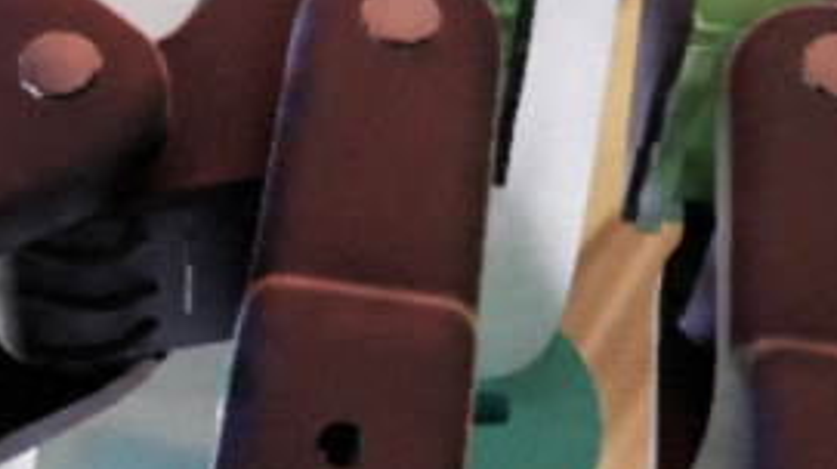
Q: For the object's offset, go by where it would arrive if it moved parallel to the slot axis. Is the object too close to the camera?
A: No.
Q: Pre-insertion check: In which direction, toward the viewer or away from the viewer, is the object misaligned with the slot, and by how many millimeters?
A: Away from the viewer, 4.1 mm
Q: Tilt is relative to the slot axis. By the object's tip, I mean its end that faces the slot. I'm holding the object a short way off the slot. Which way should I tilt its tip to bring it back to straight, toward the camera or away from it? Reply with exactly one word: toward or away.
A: toward
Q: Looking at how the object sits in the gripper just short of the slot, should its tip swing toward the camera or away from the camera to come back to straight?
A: Its tip should swing 5° toward the camera.
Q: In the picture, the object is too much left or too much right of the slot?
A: Too much right
